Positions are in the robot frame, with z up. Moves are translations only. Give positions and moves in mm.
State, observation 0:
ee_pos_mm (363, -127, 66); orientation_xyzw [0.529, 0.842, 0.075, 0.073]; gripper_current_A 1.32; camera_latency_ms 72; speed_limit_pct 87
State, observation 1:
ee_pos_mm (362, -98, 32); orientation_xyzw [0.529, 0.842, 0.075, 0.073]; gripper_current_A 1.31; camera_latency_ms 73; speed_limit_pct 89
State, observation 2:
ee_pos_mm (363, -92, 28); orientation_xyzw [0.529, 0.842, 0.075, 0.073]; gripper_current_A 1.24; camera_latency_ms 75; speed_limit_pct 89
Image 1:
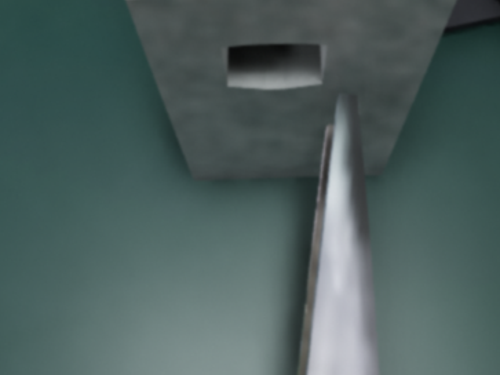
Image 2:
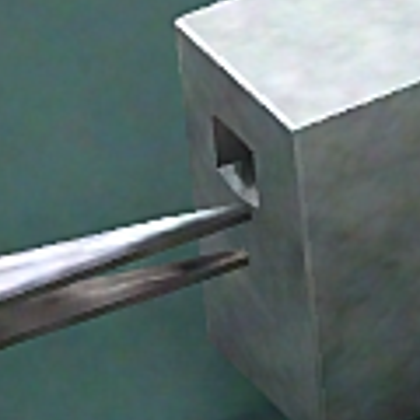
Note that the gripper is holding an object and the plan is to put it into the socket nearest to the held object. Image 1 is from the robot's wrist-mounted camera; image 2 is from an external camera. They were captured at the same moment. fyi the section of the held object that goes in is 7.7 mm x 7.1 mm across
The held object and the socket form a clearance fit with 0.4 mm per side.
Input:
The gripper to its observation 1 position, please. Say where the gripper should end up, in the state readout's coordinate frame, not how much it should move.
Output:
(362, -98, 32)
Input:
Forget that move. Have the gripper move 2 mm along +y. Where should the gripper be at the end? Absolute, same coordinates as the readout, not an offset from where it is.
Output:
(363, -90, 28)
